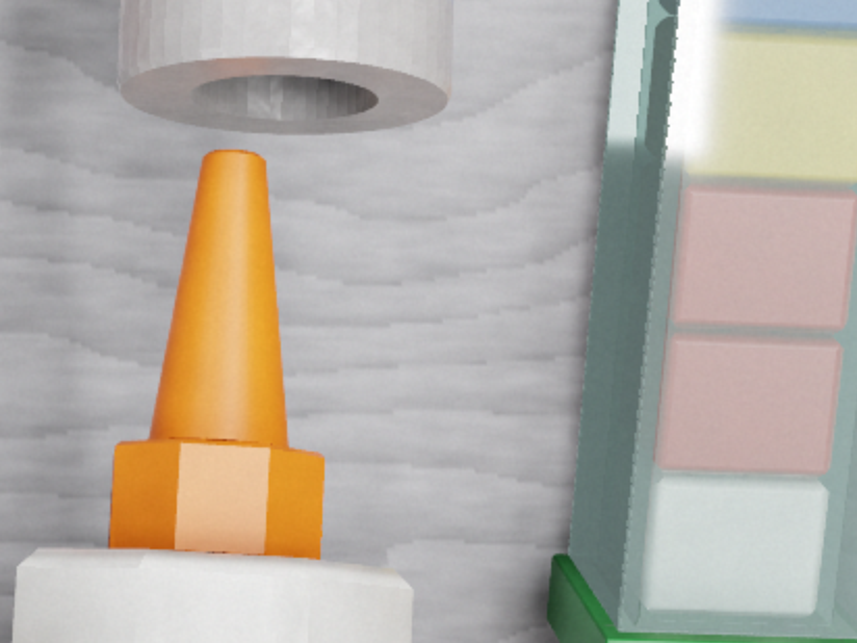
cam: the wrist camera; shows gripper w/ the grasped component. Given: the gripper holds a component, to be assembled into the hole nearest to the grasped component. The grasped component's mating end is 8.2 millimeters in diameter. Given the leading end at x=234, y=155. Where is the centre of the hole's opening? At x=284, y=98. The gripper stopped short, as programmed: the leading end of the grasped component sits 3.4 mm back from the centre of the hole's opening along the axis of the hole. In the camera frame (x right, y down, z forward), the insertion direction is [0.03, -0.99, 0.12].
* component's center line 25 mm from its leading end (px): x=212, y=546
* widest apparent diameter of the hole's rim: 189 px
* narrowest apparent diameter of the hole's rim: 45 px
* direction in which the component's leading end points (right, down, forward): [0.05, -0.99, 0.13]
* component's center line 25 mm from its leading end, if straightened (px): x=221, y=546
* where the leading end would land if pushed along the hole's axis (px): x=236, y=102

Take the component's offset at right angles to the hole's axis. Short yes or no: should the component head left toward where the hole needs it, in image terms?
No

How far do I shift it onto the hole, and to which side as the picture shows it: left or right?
3 mm to the right

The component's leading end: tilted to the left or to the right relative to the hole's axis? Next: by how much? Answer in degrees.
right, 1°

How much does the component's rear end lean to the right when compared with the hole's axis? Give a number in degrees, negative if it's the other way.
-1
